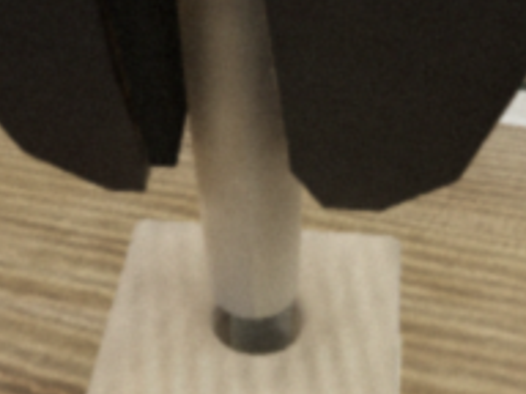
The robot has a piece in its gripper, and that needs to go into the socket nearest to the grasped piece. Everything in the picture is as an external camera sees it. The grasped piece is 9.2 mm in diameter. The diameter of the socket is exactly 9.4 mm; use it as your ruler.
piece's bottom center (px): [254, 282]
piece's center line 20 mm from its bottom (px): [247, 149]
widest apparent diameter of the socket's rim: 92 px
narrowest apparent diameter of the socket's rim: 67 px
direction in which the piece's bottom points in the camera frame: [0.14, 0.53, 0.84]
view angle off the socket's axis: 43°
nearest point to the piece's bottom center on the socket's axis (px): [258, 281]
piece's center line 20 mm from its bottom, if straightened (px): [257, 121]
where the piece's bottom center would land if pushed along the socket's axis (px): [254, 318]
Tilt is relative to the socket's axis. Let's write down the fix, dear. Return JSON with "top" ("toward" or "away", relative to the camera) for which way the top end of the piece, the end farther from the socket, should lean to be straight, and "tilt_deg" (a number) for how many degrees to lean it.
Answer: {"top": "away", "tilt_deg": 10}
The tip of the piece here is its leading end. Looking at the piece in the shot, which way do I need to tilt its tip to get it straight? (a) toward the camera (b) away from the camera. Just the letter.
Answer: a
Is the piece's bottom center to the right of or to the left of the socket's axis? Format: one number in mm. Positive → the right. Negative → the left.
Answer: -0.3
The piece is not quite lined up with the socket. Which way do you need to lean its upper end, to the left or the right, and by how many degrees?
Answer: To the right, 2°
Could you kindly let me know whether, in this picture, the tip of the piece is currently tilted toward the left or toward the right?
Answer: The tip is tilted toward the right.
